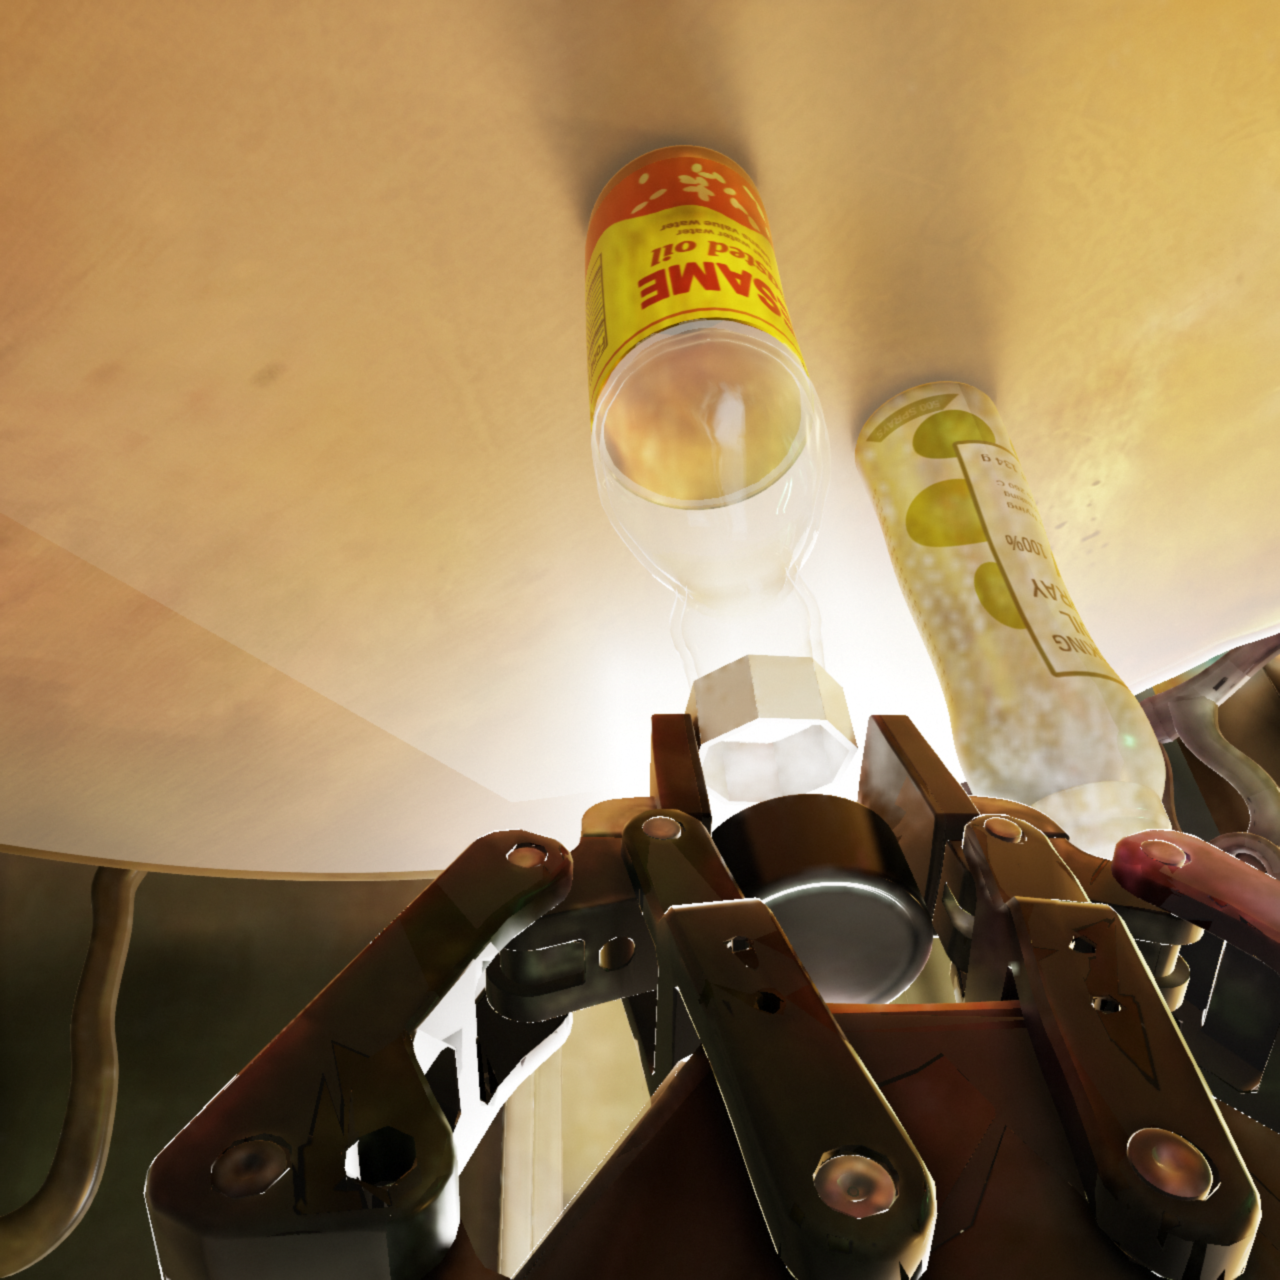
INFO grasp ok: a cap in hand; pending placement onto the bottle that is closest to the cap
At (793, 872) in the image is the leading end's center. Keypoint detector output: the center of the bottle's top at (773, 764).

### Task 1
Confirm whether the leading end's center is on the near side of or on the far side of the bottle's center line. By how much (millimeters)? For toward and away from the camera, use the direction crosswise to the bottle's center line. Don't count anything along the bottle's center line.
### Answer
0.0 mm
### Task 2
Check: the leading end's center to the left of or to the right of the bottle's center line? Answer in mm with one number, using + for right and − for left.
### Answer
+0.2
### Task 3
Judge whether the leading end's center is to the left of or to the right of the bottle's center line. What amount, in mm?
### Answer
Right, 0.2 mm
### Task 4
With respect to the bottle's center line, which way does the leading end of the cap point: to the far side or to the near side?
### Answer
Far side
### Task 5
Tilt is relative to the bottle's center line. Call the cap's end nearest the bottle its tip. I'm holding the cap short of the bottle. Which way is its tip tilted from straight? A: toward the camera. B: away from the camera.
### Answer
B
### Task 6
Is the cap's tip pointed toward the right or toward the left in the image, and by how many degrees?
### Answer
Toward the left, 3°
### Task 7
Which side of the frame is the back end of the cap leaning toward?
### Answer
Right
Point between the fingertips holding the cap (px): (771, 765)
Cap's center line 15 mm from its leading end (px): (812, 947)
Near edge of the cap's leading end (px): (777, 793)
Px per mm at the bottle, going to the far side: 3.0
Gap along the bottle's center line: 20.8 mm
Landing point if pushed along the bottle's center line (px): (774, 764)
